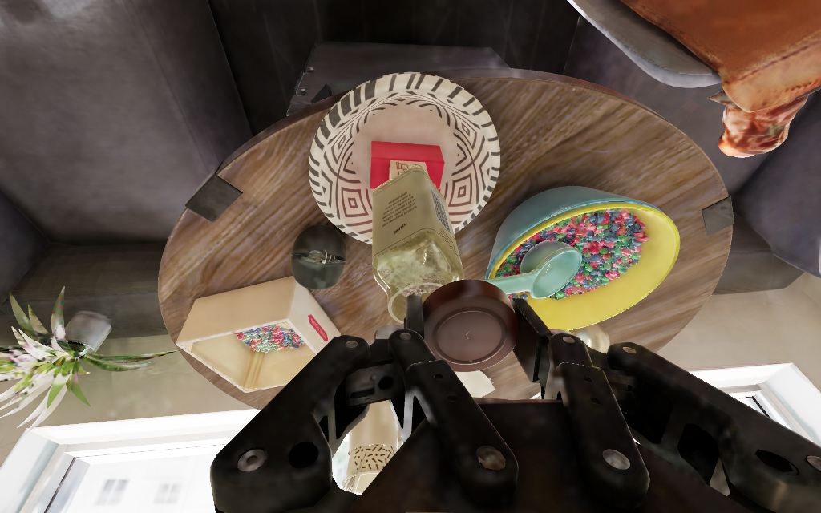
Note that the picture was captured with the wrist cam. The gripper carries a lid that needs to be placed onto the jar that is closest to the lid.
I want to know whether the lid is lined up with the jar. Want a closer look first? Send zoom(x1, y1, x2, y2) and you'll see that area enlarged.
zoom(340, 150, 590, 400)
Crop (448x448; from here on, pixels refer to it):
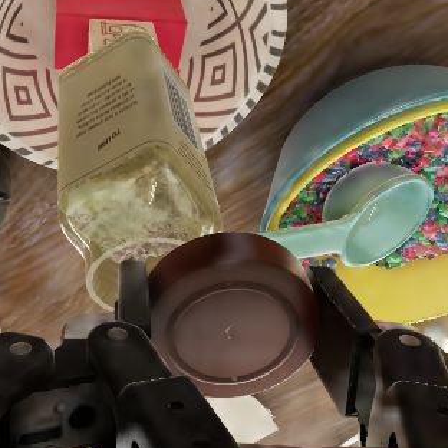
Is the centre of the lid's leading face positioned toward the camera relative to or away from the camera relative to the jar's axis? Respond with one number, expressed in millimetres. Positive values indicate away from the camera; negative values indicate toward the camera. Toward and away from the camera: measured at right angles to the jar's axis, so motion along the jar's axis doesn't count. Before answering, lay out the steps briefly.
Leading end at (224,302), jar at (149,280)
Gap along the axis ≈ 19.5 mm
Pushed straight on, it lands at (211,246)
Its miss has a component of 23.1 px toward the camera
Scale that way ≈ 2.12 px/mm
Offset = 23.1 / 2.12 = 10.9 mm
Answer: -10.9
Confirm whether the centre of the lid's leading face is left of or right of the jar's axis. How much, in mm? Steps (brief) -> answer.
Leading end at (224,302), jar at (149,280)
Gap along the axis ≈ 19.5 mm
Pushed straight on, it lands at (211,246)
Its miss has a component of 66.3 px right
Scale that way ≈ 3.42 px/mm
Offset = 66.3 / 3.42 = 19.4 mm
Answer: right, 19.4 mm
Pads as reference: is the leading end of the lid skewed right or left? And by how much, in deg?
0°
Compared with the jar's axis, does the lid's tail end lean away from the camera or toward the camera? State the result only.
toward
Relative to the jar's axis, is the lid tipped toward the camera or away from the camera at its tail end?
toward
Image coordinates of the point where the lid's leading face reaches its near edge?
(214,232)
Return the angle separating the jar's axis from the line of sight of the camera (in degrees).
53°
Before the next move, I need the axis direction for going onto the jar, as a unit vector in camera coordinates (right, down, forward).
[-0.08, -0.70, 0.71]
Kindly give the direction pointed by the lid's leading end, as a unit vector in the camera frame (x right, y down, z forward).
[-0.01, -0.50, 0.87]
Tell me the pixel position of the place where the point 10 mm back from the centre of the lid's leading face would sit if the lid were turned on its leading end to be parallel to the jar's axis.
(231,335)
